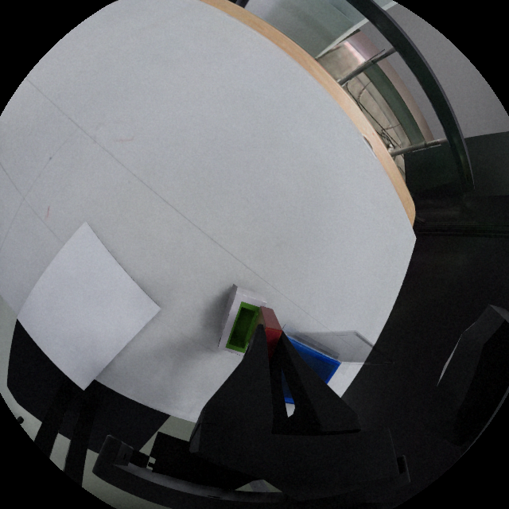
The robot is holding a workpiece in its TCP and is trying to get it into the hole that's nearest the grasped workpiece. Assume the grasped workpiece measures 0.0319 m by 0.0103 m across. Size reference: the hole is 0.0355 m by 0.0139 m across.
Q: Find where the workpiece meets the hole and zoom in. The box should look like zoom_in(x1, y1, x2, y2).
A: zoom_in(200, 240, 320, 360)
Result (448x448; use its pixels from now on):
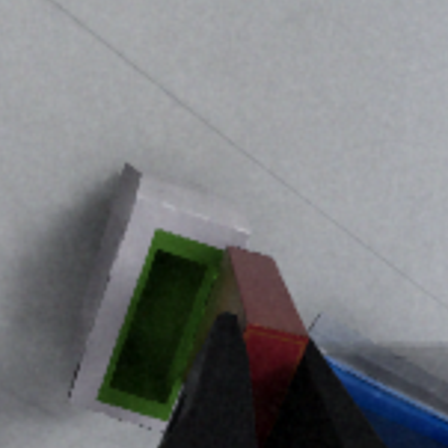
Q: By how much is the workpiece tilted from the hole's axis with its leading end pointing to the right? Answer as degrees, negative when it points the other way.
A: -1
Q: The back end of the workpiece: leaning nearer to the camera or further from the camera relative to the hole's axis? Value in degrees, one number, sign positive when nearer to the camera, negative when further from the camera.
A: -1
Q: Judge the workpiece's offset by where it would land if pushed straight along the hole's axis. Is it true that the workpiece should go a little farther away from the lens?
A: Yes
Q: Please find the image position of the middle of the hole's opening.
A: (161, 330)
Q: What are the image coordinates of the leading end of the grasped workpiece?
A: (226, 316)
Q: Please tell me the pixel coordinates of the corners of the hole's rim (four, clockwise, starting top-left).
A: (157, 248), (218, 268), (166, 405), (108, 387)
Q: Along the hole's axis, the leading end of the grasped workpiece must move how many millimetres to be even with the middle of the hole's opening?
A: 4.7 mm
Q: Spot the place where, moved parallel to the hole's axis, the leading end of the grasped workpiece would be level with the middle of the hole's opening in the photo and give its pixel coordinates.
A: (225, 308)
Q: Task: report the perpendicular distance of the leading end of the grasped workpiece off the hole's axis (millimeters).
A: 14.7 mm
